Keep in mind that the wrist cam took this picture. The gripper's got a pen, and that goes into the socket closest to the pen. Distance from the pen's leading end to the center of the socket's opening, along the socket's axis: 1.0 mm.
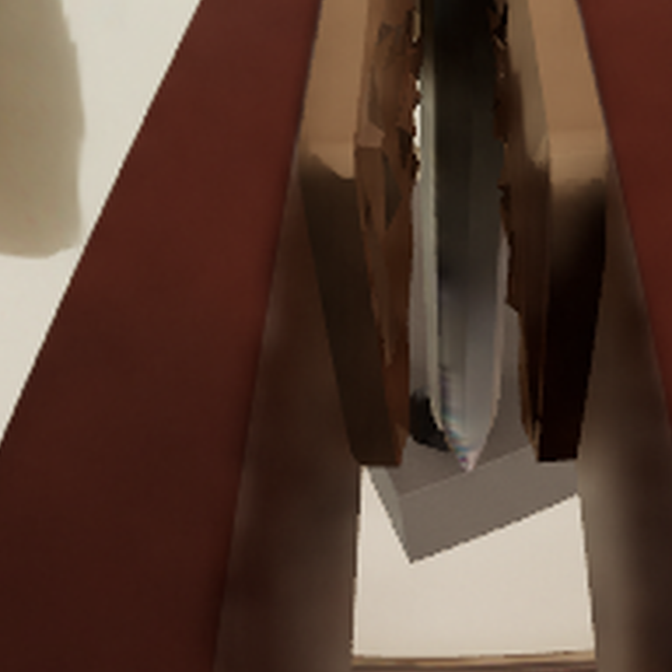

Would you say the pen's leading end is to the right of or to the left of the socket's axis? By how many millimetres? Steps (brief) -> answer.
Leading end at [467, 466], socket at [446, 414]
Gap along the axis ≈ 1.0 mm
Pushed straight in, it lands at [467, 469]
Its miss has a component of 18.0 px to the right
Scale that way ≈ 7.85 px/mm
Offset = 18.0 / 7.85 = 2.3 mm
So: Right, 2.3 mm
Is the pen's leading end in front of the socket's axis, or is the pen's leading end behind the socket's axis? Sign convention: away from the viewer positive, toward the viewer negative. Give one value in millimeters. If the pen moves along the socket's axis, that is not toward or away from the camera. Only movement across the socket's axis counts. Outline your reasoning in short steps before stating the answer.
Leading end at [467, 466], socket at [446, 414]
Gap along the axis ≈ 1.0 mm
Pushed straight in, it lands at [467, 469]
Its miss has a component of 56.7 px toward the viewer
Scale that way ≈ 6.46 px/mm
Offset = 56.7 / 6.46 = 8.8 mm
So: -8.8
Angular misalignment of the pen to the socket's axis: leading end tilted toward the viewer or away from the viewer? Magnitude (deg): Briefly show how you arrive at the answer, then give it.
If it were straight, the pen would be seen about 27° from end-on
It's seen about 28° from end-on
Its tail end leans 28 - 27 = 1° away from the viewer, so its leading end points toward the viewer
So: Toward, 1°
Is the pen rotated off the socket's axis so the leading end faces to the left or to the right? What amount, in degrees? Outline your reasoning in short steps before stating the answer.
Leading end at [467, 466]
50 mm back along its center line: [456, 203]
If it were straight, that would be at [454, 206]
The difference has a component of 2.5 px to the right
At about 11.46 px/mm, that's 2.5 / 11.46 = 0.2 mm
Its tail end leans asin(0.2 / 50) = 0° that way
So: 0°
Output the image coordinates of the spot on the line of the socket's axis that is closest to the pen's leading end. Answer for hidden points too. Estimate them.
[445, 410]
